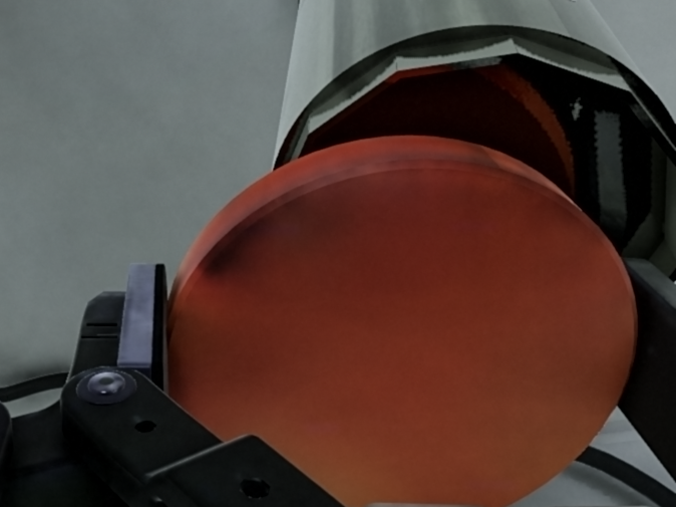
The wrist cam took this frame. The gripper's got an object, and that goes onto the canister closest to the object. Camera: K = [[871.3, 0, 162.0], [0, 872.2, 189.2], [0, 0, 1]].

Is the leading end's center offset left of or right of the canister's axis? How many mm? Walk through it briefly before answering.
Leading end at [382, 335], canister at [472, 241]
Gap along the axis ≈ 12.2 mm
Pushed straight on, it lands at [380, 293]
Its miss has a component of 97.5 px left
Scale that way ≈ 5.8 px/mm
Offset = 97.5 / 5.8 = 16.8 mm
Answer: 16.8 mm left
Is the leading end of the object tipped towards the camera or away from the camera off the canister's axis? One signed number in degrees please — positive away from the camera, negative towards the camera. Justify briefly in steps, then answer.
Leading end at [382, 335]
10 mm back along its center line: [395, 373]
If it were straight, that would be at [384, 375]
The difference has a component of 0.8 px towards the camera
At about 4.72 px/mm, that's 0.8 / 4.72 = 0.2 mm
Its back end leans asin(0.2 / 10) = 1° that way, so its leading end points away from the camera
Answer: +1
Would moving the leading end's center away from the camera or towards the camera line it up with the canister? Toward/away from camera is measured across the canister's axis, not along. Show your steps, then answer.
Leading end at [382, 335], canister at [472, 241]
Gap along the axis ≈ 12.2 mm
Pushed straight on, it lands at [380, 293]
Its miss has a component of 44.3 px away from the camera
Scale that way ≈ 4.58 px/mm
Offset = 44.3 / 4.58 = 9.7 mm
Answer: Towards
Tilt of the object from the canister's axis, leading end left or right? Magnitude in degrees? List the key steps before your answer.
Leading end at [382, 335]
10 mm back along its center line: [395, 373]
If it were straight, that would be at [384, 375]
The difference has a component of 11.5 px right
At about 6.3 px/mm, that's 11.5 / 6.3 = 1.8 mm
Its back end leans asin(1.8 / 10) = 10° that way, so its leading end points left
Answer: 10 deg left
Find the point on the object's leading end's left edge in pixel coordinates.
[169, 374]
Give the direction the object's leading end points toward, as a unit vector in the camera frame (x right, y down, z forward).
[0.01, -0.46, 0.89]
